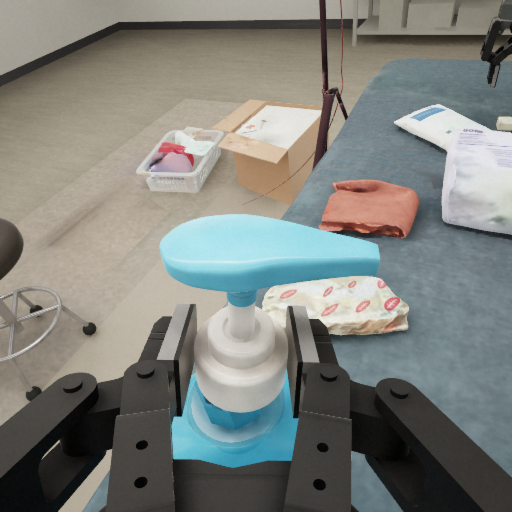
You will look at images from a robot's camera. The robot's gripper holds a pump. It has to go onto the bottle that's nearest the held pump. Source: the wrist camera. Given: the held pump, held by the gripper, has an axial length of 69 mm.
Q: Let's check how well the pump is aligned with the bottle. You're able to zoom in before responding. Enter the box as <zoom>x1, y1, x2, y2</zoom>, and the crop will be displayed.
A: <zoom>80, 170, 380, 470</zoom>
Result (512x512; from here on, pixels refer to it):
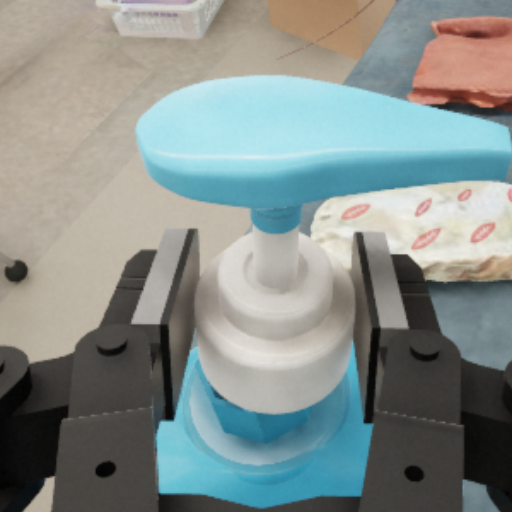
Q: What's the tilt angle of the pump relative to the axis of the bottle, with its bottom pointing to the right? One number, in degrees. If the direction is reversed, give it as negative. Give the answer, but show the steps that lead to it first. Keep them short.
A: Bottom at (275, 342)
50 mm back along its center line: (276, 189)
If it were straight, that would be at (234, 194)
The difference has a component of 41.2 px to the right
At about 5.4 px/mm, that's 41.2 / 5.4 = 7.6 mm
Its top leans asin(7.6 / 50) = 9° that way, so its bottom points to the left
Final answer: -9
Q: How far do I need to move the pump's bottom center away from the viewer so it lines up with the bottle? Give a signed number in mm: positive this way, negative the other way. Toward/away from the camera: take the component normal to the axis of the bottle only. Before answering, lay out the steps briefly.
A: Bottom at (275, 342), bottle at (253, 356)
Gap along the axis ≈ 13.1 mm
Pushed straight on, it lands at (283, 371)
Its miss has a component of 23.0 px toward the viewer
Scale that way ≈ 3.55 px/mm
Offset = 23.0 / 3.55 = 6.5 mm
Final answer: 6.5
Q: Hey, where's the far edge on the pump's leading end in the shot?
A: (256, 282)
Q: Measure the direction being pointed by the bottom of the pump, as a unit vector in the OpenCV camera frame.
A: [-0.03, 0.75, 0.66]
